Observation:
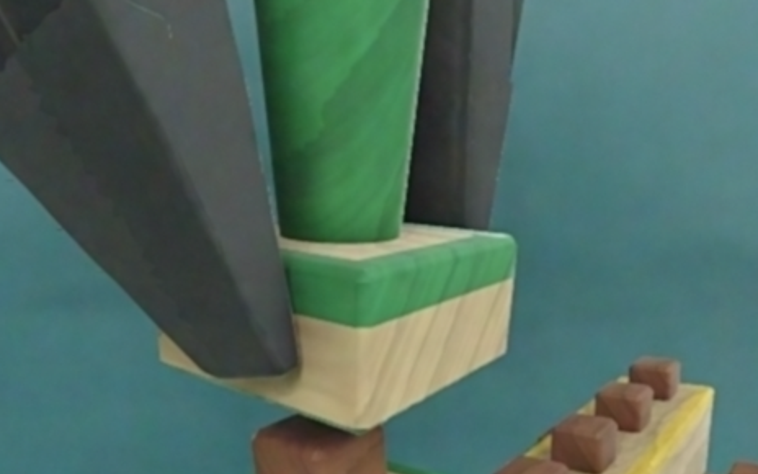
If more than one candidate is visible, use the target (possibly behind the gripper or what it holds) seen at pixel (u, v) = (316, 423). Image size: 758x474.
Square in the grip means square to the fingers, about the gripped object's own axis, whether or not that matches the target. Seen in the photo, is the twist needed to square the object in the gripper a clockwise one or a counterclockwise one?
It's a clockwise twist.
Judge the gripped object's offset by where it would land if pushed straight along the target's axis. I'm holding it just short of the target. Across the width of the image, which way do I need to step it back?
To the left.
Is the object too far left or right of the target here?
right
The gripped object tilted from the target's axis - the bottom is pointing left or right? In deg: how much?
5° left
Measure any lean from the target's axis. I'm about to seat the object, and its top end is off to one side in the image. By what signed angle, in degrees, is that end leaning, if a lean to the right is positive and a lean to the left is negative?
5°
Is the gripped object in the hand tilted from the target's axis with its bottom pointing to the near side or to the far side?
Far side
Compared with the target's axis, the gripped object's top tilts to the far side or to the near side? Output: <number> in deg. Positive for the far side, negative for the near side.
-5
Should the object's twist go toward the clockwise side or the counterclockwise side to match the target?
clockwise
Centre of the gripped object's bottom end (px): (339, 362)
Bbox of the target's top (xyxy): [246, 401, 386, 450]
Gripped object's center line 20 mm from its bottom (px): (339, 197)
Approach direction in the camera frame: [0.07, 0.95, 0.29]
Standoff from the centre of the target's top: 7.6 mm
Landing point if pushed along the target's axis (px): (344, 418)
